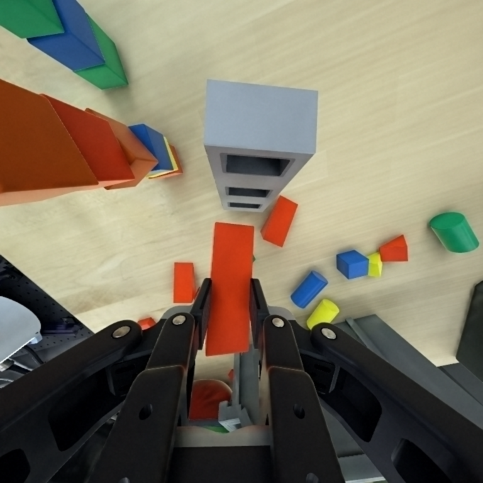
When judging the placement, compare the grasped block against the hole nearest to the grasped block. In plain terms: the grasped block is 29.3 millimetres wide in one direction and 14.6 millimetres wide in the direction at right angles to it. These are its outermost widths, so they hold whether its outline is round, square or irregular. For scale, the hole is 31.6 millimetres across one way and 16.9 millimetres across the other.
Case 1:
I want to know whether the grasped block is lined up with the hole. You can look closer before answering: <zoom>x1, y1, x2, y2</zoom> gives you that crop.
<zoom>90, 120, 380, 410</zoom>
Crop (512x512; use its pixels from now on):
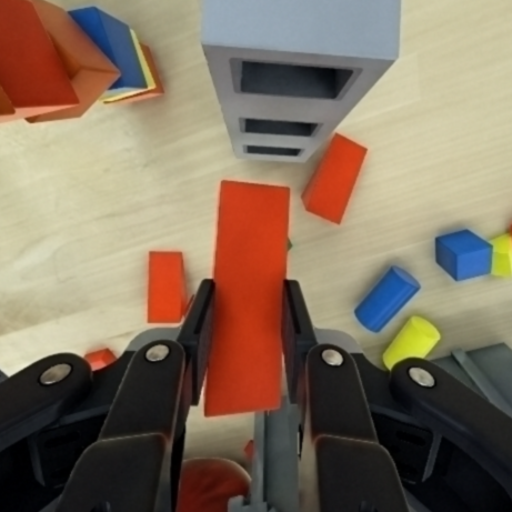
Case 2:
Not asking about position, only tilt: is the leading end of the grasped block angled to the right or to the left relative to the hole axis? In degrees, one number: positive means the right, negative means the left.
0
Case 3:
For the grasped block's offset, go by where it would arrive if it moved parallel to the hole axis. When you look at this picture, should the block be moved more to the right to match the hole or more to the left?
right
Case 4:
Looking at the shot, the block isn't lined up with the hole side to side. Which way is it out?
Left
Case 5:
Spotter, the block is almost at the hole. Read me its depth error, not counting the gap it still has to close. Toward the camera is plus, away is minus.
+2.9 mm
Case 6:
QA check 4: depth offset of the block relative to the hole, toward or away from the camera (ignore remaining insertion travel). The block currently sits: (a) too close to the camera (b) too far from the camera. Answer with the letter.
a
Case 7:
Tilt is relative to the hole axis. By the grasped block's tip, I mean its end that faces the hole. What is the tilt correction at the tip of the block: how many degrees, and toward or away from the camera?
4° toward the camera
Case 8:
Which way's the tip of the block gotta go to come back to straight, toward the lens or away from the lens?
Toward
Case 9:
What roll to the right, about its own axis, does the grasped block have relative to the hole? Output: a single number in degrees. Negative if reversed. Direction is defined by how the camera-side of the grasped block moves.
12
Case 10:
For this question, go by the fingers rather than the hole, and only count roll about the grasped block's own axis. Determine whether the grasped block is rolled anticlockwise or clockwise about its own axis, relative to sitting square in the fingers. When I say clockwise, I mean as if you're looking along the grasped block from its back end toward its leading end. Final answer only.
Clockwise
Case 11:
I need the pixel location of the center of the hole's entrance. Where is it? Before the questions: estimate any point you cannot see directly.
(279, 128)
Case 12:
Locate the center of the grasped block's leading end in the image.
(253, 186)
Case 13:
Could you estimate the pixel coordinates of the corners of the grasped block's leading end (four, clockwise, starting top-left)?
(221, 179), (291, 186), (280, 192), (218, 186)
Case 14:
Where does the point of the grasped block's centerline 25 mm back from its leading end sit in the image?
(250, 244)
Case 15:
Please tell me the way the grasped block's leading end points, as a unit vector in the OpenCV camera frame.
[0.05, -0.99, 0.10]
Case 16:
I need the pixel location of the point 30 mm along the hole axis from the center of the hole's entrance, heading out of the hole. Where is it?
(276, 194)
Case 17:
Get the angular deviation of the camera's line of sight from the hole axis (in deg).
70
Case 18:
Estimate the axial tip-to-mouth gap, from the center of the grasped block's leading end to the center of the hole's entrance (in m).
0.0272
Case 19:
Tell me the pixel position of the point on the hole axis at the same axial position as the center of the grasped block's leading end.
(276, 188)
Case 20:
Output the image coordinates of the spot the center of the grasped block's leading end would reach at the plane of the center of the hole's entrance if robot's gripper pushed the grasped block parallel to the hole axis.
(256, 124)
